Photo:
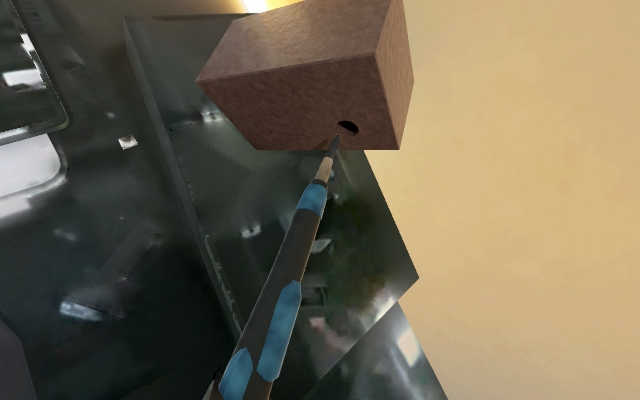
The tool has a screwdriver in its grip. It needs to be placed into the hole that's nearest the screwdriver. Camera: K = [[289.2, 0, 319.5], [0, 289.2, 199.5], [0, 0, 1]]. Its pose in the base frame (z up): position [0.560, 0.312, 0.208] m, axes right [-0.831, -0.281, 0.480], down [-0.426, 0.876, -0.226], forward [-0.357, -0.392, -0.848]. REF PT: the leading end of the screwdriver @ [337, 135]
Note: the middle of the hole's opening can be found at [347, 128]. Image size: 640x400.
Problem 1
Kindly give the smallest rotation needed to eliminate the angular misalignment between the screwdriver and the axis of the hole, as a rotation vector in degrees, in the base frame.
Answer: [-5, 0, 4]
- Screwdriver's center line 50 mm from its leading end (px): [305, 223]

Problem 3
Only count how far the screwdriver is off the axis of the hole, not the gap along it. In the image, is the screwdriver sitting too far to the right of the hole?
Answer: No

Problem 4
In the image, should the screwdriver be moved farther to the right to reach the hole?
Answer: Yes

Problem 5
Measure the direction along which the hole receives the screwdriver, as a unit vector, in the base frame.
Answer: [0.00, -1.00, 0.00]
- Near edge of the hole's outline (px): [349, 121]
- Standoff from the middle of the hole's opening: 6 mm

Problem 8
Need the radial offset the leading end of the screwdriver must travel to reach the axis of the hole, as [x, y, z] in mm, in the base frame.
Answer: [-3.4, 0.0, 1.4]

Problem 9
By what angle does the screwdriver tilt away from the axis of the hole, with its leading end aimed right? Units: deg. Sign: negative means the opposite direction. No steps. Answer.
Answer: 1

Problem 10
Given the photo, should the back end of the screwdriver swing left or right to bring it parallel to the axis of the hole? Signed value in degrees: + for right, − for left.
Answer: 1
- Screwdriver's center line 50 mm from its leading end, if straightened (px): [306, 228]
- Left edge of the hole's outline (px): [336, 125]

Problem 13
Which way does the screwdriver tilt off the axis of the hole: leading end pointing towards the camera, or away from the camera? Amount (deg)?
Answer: Away, 6 degrees

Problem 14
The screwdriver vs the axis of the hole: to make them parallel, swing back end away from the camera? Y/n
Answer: Yes
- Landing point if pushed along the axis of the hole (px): [340, 126]
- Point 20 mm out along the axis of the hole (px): [336, 161]

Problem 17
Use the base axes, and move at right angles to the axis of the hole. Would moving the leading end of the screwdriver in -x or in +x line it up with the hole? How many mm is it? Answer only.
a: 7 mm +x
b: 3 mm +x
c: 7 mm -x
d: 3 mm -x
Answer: d
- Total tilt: 6 degrees
